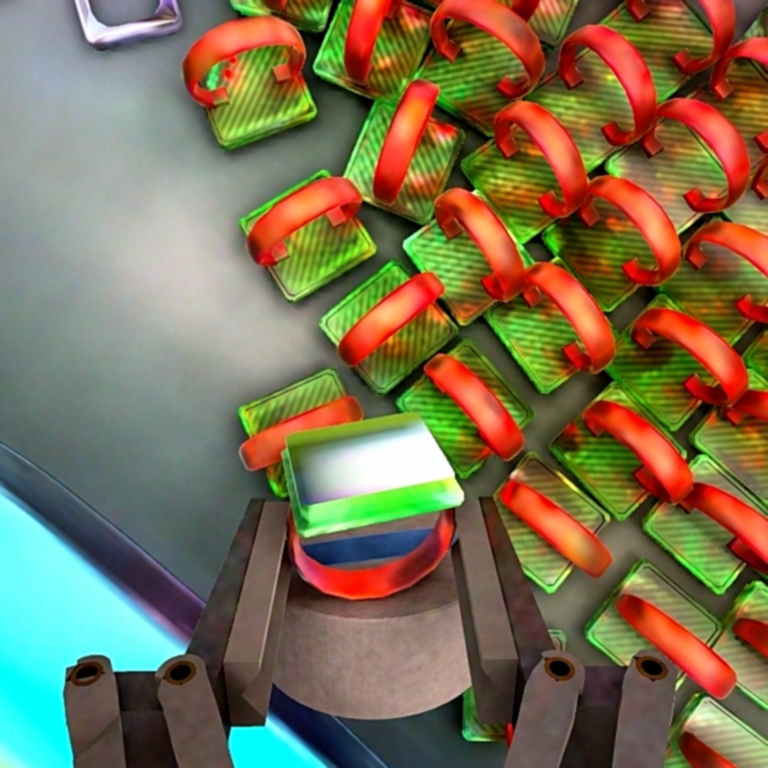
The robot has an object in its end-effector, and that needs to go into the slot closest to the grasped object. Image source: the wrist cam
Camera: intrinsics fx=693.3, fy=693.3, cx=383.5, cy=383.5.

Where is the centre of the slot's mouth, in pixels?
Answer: [373, 546]
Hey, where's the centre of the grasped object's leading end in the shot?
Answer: [378, 586]
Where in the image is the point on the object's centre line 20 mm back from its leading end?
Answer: [372, 534]
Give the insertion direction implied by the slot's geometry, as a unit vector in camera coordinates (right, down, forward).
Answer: [0.01, 0.96, 0.29]
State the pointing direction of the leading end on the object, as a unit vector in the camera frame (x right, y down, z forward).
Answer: [0.07, 0.90, 0.44]
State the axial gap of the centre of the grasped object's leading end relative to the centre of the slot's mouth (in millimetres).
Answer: 1.1
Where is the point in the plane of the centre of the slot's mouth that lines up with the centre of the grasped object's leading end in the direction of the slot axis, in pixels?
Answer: [378, 590]
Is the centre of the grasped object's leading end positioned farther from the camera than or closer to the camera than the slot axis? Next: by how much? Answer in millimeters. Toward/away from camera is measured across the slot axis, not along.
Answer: 25.8 mm closer
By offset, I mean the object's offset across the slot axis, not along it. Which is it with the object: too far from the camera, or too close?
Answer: Too close to the camera, 25.8 mm.
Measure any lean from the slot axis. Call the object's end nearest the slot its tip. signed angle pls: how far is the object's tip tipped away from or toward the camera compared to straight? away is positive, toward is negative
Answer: +9°
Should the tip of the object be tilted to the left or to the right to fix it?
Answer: The tip should be tilted to the left.
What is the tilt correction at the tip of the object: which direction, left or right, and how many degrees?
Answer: Left, 4°
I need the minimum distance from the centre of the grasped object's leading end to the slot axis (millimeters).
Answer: 25.8
